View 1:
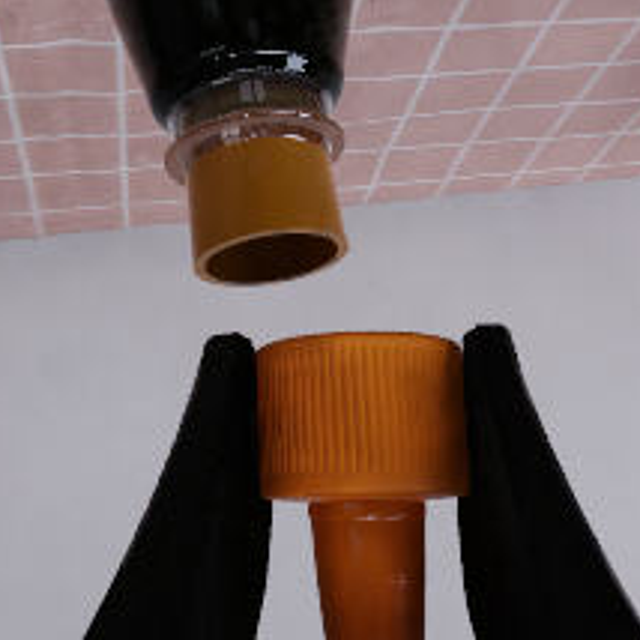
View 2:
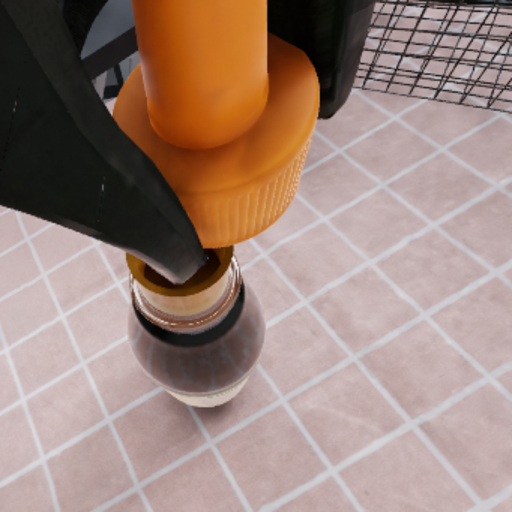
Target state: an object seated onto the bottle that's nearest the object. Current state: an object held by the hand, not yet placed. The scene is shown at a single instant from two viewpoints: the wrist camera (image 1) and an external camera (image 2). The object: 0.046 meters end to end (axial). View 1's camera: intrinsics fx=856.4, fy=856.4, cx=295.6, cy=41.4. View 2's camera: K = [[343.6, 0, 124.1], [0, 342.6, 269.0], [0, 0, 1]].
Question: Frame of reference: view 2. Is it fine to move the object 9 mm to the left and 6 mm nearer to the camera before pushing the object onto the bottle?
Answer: Not yet. Tilt the object's back end 4° to the right and 8° further from the camera, pivoting on its leading end. Then make that move, and push it straight on.
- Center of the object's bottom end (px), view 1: [357, 350]
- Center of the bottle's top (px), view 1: [271, 259]
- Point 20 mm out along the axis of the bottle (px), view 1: [290, 389]
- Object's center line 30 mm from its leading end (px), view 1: [369, 585]
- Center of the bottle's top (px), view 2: [177, 246]
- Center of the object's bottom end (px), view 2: [212, 174]
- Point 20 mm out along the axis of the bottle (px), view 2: [166, 195]
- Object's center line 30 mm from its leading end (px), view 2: [195, 38]
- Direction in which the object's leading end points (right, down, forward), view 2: [0.30, 0.28, 0.91]
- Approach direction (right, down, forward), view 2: [0.23, 0.41, 0.88]
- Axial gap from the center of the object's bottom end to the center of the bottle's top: 16 mm
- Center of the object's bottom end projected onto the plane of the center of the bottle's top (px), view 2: [212, 218]
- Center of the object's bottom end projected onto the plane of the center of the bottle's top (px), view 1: [338, 249]

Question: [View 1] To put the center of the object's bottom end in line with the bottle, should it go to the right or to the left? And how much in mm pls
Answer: Left, 11 mm

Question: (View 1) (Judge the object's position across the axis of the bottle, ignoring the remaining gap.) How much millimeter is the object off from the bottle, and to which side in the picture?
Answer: 11 mm to the right
